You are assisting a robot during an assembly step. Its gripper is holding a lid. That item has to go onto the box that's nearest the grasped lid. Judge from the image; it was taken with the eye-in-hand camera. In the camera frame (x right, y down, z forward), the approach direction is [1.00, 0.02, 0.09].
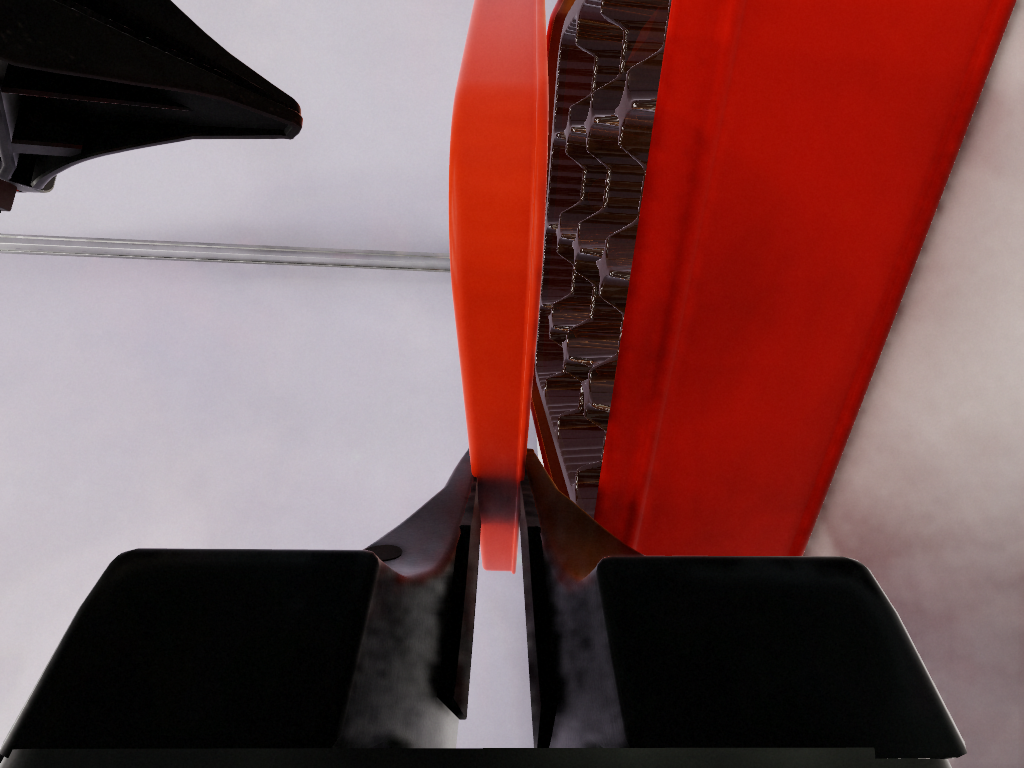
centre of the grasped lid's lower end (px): (525, 265)
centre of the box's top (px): (558, 247)
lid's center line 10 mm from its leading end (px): (499, 265)
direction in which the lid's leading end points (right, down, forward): [1.00, 0.03, 0.00]
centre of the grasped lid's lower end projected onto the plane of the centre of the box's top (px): (557, 267)

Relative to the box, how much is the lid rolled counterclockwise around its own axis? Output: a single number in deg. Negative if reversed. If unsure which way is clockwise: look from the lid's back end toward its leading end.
-30

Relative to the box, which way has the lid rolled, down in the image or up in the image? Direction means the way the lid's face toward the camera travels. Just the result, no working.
down

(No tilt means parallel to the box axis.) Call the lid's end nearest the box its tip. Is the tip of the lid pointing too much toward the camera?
Yes

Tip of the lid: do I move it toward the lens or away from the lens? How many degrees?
Away from the lens, 5°

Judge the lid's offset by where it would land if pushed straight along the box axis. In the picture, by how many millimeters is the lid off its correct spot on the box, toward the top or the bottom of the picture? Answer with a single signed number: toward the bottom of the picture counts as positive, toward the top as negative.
+7.3 mm
